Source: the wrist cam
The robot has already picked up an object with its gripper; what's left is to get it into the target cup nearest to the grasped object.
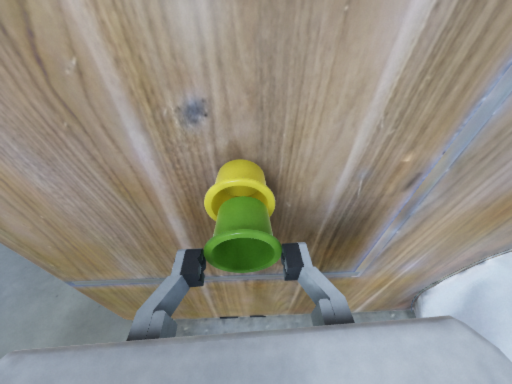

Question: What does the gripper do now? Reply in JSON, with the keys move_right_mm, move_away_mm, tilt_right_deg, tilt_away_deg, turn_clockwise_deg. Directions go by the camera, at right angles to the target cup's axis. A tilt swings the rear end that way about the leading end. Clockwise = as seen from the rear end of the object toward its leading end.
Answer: {"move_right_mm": -2.6, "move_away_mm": -5.4, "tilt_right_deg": -1, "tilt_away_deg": 0, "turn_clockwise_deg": 0}
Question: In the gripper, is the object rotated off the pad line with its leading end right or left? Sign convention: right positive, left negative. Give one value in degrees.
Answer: +1
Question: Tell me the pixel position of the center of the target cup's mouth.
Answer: (240, 207)
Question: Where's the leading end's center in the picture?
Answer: (243, 213)
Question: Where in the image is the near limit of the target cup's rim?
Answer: (240, 185)
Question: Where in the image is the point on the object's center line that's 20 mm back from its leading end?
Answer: (243, 235)
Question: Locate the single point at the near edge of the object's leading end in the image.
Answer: (243, 195)
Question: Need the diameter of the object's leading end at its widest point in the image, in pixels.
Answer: 50
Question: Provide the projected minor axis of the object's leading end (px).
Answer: 33
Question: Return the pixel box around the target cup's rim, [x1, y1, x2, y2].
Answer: [211, 186, 268, 225]
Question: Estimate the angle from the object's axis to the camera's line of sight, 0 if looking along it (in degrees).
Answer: 49
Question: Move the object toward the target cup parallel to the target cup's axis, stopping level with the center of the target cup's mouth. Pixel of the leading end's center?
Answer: (243, 212)
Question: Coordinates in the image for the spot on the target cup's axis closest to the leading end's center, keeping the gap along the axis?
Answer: (240, 209)
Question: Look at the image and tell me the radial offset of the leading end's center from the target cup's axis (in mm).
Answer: 6.0
